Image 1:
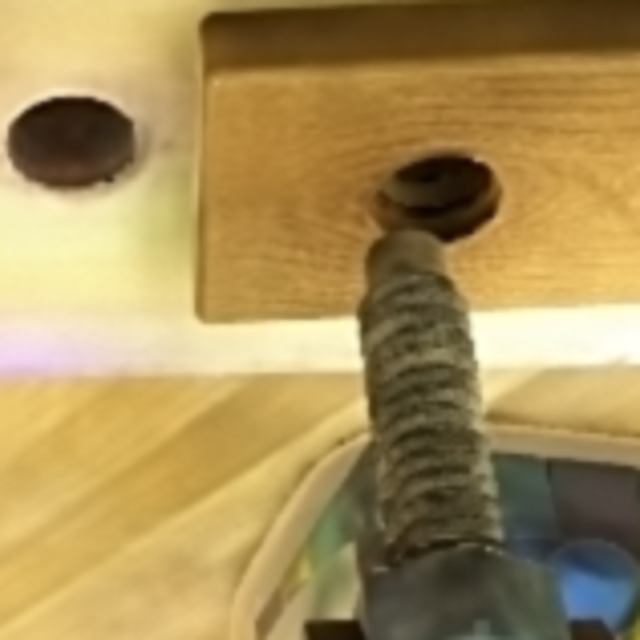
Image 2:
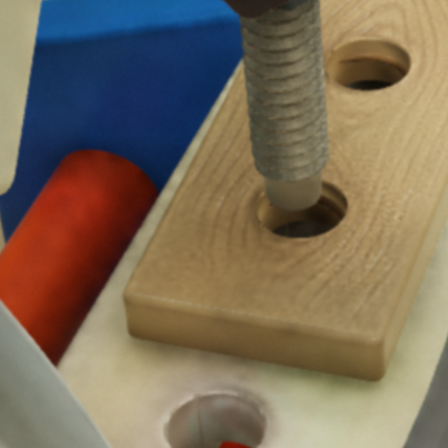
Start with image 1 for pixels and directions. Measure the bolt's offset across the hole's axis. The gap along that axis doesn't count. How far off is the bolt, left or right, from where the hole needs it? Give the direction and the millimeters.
4.1 mm left
